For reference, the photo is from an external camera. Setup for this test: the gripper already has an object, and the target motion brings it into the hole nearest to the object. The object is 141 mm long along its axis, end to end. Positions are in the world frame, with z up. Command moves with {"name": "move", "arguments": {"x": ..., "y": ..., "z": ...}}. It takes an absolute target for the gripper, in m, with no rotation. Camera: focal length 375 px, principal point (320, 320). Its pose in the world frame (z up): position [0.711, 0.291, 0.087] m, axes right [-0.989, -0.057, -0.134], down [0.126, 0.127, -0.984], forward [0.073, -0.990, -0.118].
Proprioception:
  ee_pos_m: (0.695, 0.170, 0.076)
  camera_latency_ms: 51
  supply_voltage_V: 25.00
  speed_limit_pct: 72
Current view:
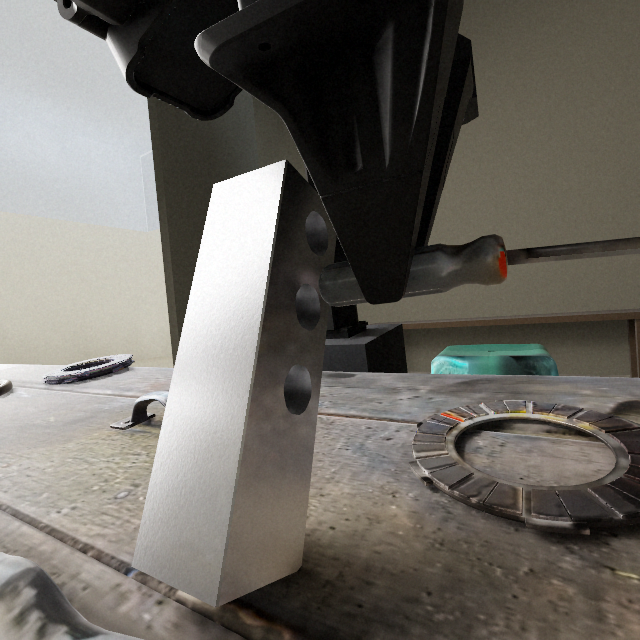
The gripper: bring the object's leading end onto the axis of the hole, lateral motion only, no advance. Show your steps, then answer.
Now at (0.695, 0.170, 0.076)
Move by (0.003, 0.006, -0.006)
x: 0.695 + 0.003 = 0.698
y: 0.170 + 0.006 = 0.176
z: 0.076 - 0.006 = 0.070
So: {"name": "move", "arguments": {"x": 0.698, "y": 0.176, "z": 0.070}}

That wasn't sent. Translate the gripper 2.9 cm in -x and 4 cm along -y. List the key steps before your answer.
Now at (0.695, 0.170, 0.076)
Move by (-0.029, -0.040, 0.000)
x: 0.695 - 0.029 = 0.666
y: 0.170 - 0.040 = 0.130
z: 0.076 + 0.000 = 0.076
So: {"name": "move", "arguments": {"x": 0.666, "y": 0.130, "z": 0.076}}
